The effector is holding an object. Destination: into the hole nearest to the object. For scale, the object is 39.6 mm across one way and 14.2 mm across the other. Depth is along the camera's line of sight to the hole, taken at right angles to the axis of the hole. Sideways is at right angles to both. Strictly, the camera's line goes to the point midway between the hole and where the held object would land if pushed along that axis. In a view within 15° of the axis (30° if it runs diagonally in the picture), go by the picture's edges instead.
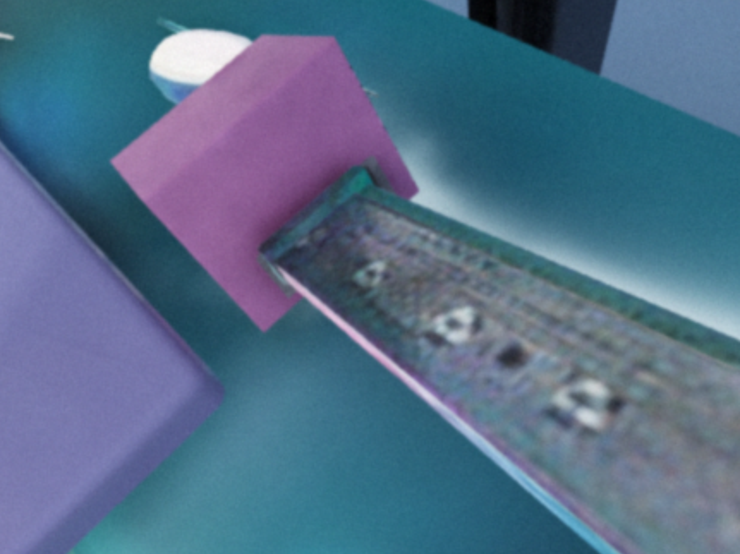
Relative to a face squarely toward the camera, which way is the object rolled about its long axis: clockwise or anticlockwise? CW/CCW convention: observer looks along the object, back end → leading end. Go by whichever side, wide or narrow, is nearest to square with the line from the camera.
Clockwise
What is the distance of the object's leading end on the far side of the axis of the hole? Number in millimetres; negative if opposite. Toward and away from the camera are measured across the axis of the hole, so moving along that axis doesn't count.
-6.5
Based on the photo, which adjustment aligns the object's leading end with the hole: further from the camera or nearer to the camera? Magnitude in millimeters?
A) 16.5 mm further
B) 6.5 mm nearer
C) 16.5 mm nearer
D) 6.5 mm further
D
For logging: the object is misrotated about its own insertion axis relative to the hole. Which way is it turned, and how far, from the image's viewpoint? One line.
clockwise 2 degrees
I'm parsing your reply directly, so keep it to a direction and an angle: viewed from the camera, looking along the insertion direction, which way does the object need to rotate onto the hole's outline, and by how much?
counterclockwise 2°
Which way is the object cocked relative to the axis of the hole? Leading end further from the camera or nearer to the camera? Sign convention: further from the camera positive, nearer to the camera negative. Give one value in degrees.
-1
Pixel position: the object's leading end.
(316, 221)
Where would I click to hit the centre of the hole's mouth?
(330, 227)
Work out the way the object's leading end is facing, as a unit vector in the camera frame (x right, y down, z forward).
[-0.45, -0.35, 0.82]
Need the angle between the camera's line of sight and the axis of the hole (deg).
34°
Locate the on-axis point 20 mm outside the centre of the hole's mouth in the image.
(363, 247)
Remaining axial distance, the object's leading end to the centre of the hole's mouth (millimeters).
1.7 mm
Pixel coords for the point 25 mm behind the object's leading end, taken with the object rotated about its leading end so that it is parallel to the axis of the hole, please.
(358, 247)
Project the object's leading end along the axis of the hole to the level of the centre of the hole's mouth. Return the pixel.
(313, 219)
